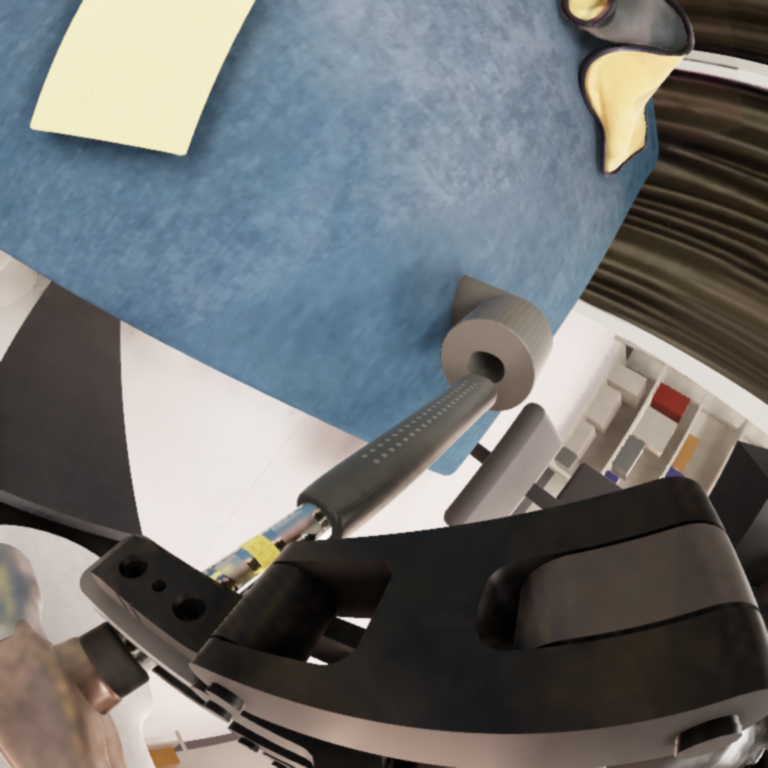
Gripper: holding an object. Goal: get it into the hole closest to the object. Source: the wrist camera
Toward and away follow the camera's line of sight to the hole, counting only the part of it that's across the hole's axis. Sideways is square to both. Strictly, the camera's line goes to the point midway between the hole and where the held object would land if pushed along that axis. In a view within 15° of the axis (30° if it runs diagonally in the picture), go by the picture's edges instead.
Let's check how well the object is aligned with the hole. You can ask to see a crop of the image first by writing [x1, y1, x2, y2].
[380, 290, 580, 490]
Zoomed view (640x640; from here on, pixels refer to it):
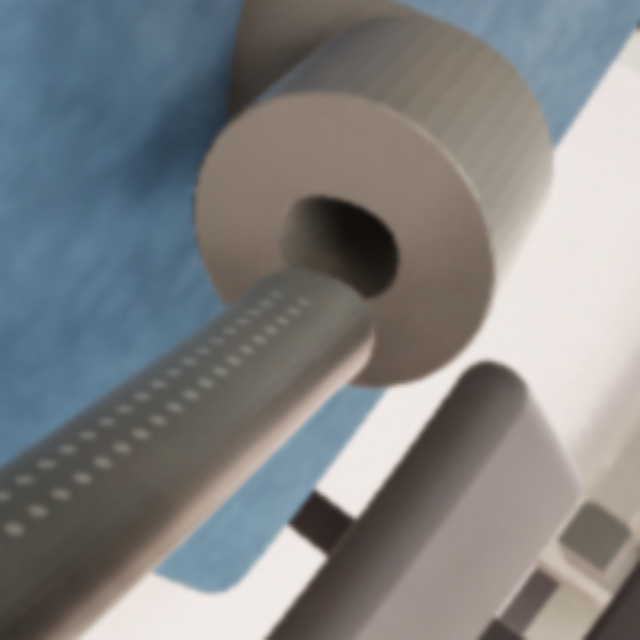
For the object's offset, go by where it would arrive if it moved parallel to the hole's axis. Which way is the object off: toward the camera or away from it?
Toward the camera, 5.3 mm.
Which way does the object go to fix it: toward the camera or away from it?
Away from the camera, 5.3 mm.
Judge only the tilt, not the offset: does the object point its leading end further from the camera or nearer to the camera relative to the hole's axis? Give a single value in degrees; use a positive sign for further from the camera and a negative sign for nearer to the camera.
12
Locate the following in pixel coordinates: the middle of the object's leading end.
(315, 320)
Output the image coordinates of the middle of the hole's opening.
(337, 248)
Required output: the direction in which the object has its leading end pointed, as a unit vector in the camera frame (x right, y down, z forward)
[0.56, -0.28, 0.78]
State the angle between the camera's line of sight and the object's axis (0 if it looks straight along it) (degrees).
27°
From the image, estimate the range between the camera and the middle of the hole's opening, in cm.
23.8 cm
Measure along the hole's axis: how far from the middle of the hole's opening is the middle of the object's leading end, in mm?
28.2 mm
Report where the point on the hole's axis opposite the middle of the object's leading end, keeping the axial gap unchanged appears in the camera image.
(277, 319)
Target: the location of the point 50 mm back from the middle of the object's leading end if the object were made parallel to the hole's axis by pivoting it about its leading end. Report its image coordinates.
(177, 488)
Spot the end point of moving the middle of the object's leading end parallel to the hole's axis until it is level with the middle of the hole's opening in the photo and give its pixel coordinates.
(371, 248)
